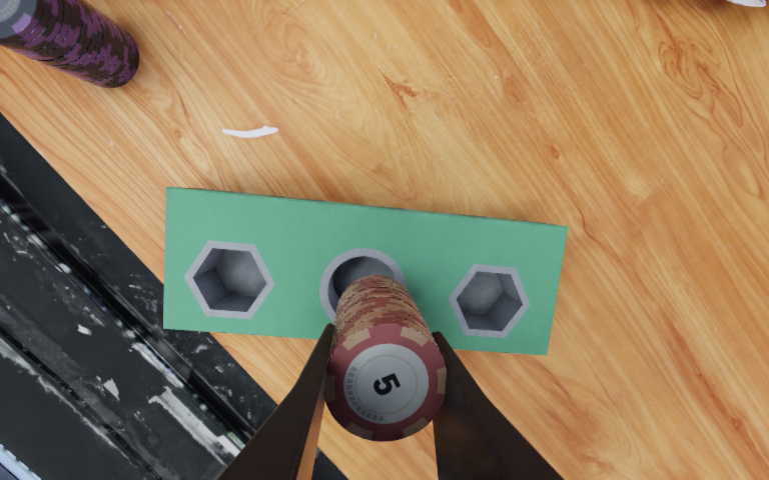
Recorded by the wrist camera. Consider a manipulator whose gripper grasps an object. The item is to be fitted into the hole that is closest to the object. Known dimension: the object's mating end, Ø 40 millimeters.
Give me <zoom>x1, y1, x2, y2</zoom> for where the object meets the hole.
<zoom>260, 190, 480, 410</zoom>
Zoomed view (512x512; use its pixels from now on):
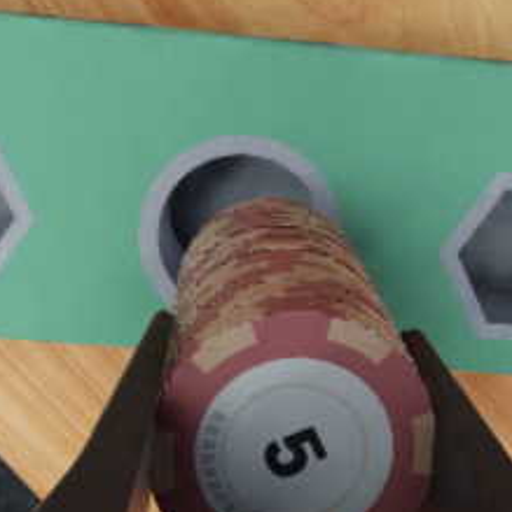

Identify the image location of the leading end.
(270, 286)

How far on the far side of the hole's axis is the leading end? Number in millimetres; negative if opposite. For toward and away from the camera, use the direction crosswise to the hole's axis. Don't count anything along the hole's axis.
5.2

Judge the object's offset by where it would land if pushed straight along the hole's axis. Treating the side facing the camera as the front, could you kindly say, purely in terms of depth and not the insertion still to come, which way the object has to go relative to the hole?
Toward the front

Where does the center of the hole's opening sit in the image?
(240, 236)

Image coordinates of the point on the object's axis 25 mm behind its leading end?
(276, 331)

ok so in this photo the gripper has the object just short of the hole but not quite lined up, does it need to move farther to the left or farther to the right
farther to the left

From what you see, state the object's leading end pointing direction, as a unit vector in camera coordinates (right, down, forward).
[-0.07, -0.12, 0.99]

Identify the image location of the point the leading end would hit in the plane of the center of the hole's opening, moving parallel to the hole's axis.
(267, 255)

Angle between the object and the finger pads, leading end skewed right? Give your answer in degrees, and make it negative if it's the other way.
-0.3

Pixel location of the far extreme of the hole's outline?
(244, 315)

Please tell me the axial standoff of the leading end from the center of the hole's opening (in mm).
22.2

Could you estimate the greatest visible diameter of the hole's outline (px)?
166

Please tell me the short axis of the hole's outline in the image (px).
160
